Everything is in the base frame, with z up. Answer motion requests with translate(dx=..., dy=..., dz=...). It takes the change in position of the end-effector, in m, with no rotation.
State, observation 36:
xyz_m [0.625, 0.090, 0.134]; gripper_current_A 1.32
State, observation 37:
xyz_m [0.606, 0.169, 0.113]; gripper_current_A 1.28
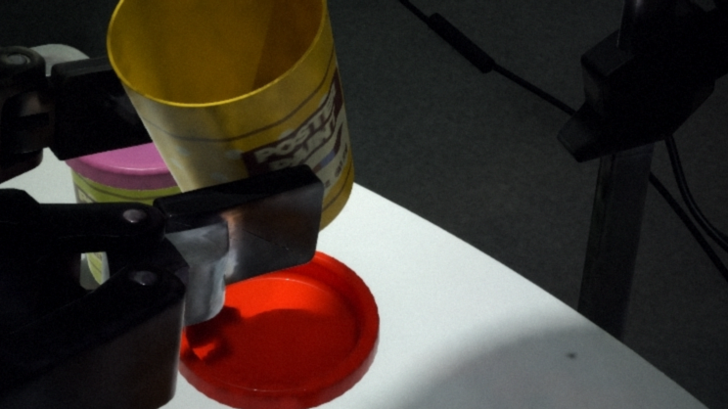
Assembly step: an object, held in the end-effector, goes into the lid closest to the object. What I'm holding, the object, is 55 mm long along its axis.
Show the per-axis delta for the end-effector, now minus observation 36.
[-0.019, 0.079, -0.021]

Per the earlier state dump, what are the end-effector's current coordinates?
[0.606, 0.169, 0.113]
